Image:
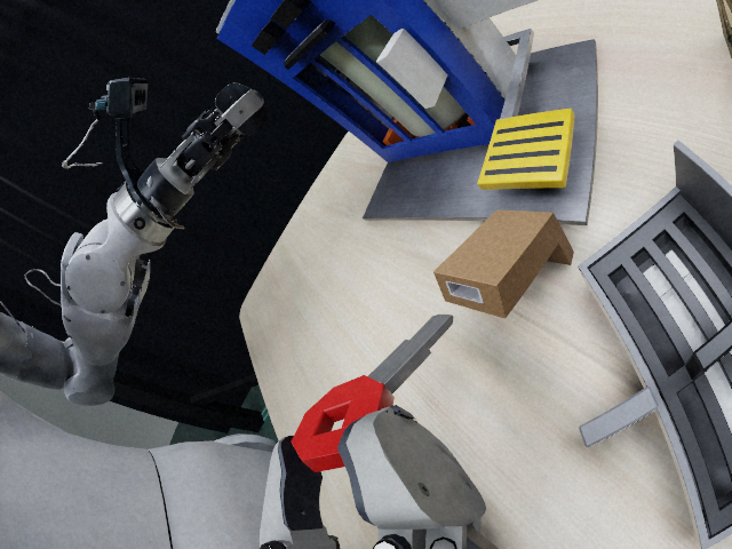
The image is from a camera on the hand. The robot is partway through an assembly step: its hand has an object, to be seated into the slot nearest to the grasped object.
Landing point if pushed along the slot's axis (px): [454, 306]
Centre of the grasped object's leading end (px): [446, 315]
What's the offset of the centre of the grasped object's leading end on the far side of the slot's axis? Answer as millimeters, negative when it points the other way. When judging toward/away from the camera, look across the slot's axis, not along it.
14.8
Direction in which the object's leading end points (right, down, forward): [0.71, -0.60, 0.37]
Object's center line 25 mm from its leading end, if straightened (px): [409, 353]
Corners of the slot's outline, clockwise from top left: [447, 281], [476, 288], [481, 302], [452, 294]
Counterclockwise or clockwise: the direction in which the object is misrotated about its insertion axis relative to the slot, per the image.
counterclockwise
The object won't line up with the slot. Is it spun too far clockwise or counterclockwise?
It's spun 16° too far counterclockwise.
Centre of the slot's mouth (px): [463, 291]
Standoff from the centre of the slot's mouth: 6.1 mm
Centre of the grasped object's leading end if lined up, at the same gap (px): [455, 301]
